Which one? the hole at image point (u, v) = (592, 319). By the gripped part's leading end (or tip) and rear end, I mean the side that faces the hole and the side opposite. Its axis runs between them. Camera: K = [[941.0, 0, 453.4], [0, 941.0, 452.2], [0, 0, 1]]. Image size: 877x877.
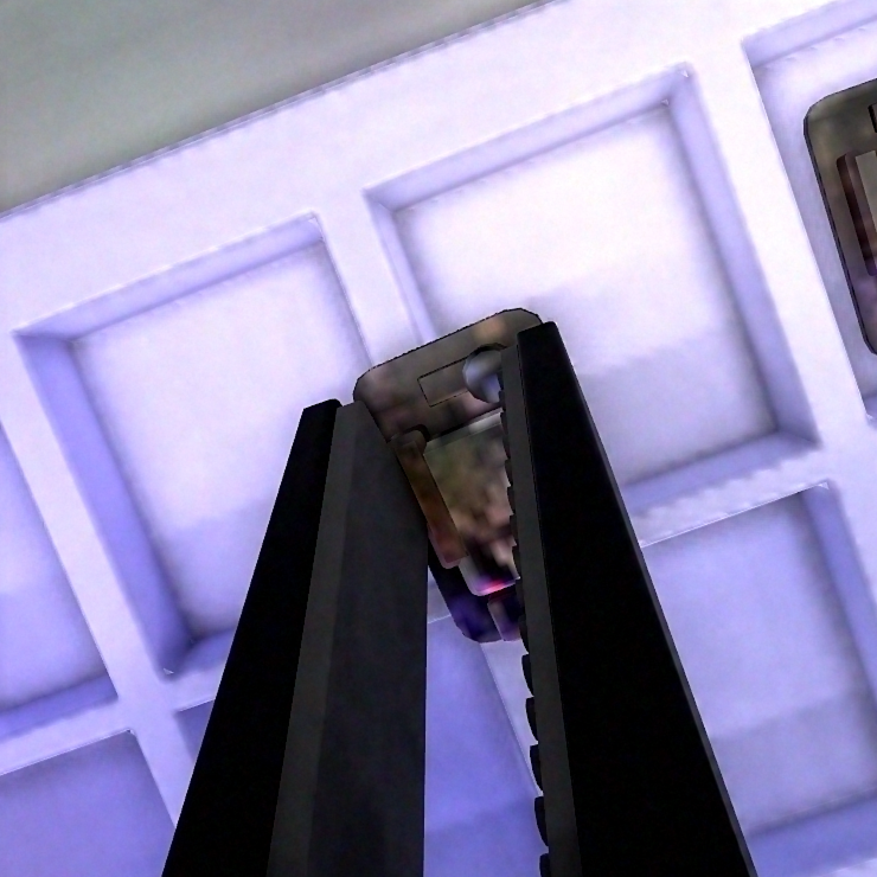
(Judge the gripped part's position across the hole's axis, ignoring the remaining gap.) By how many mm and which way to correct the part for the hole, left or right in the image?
12.7 mm right

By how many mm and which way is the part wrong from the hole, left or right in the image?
12.7 mm left

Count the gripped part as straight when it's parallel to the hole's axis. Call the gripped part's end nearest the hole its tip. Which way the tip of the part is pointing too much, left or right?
It points too much to the right.

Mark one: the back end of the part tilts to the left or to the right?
left

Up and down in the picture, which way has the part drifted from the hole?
Down

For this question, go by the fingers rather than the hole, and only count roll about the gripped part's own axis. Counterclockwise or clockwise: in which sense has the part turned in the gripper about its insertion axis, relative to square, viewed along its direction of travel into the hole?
Counterclockwise

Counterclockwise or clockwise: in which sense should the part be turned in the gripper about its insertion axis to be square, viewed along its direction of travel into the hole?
Clockwise

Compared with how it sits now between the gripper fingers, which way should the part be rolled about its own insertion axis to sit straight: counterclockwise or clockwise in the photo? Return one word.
clockwise

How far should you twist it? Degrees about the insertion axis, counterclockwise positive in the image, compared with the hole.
-2.6

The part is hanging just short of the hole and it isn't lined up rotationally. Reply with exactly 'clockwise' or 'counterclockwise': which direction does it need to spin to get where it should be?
clockwise

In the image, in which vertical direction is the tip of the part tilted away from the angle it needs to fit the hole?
Up
